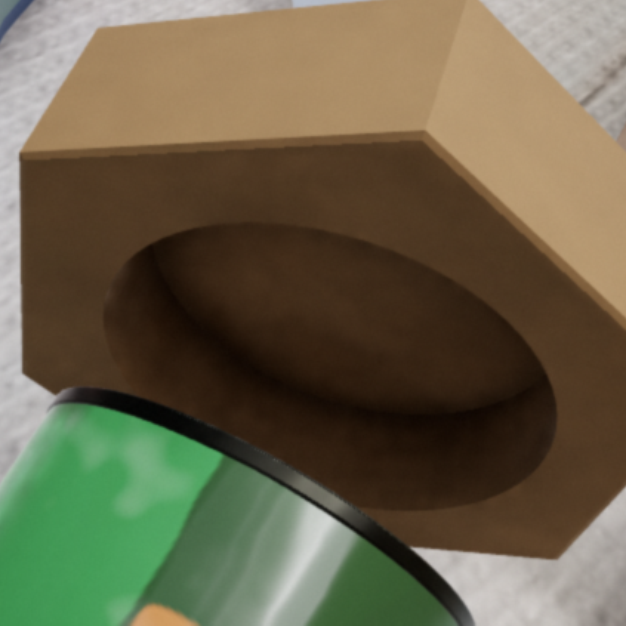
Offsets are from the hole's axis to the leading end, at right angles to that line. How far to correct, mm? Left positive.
-2.4 mm
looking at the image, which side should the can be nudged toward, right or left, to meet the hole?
right
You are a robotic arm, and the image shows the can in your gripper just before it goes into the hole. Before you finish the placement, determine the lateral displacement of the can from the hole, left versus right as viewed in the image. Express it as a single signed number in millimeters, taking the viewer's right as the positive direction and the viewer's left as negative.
-2.4 mm
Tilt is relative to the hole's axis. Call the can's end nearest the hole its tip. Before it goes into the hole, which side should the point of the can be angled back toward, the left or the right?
It should be angled back toward the left.
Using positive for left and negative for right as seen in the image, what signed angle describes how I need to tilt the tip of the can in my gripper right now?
11°
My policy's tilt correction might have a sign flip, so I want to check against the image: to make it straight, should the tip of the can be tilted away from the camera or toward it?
The tip should be tilted away from the camera.
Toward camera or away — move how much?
2.4 mm away from the camera.
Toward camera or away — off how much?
2.4 mm toward the camera.
